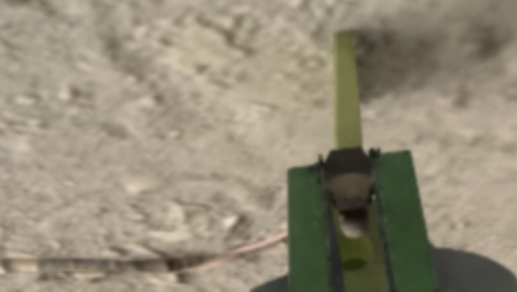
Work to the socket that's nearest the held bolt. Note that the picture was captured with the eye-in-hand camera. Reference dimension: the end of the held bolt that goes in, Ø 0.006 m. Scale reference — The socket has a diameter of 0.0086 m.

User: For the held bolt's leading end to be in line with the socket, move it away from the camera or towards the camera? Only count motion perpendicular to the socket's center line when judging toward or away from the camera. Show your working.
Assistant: Leading end at (354, 224), socket at (351, 249)
Gap along the axis ≈ 2.5 mm
Pushed straight in, it lands at (355, 229)
Its miss has a component of 19.5 px away from the camera
Scale that way ≈ 4.79 px/mm
Offset = 19.5 / 4.79 = 4.1 mm
Answer: Towards

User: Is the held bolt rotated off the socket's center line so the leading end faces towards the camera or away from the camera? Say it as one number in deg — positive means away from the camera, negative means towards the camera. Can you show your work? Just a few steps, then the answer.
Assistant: If it were straight, the held bolt would be seen about 24° from end-on
It's seen about 21° from end-on
Its tail end leans 24 - 21 = 3° towards the camera, so its leading end points away from the camera
Answer: 3

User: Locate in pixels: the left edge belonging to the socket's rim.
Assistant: (330, 252)

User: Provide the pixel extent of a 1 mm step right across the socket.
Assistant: 4.9

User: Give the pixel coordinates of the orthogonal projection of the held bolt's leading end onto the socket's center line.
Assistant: (350, 244)

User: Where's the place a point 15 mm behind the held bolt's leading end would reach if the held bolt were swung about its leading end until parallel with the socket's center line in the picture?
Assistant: (349, 190)
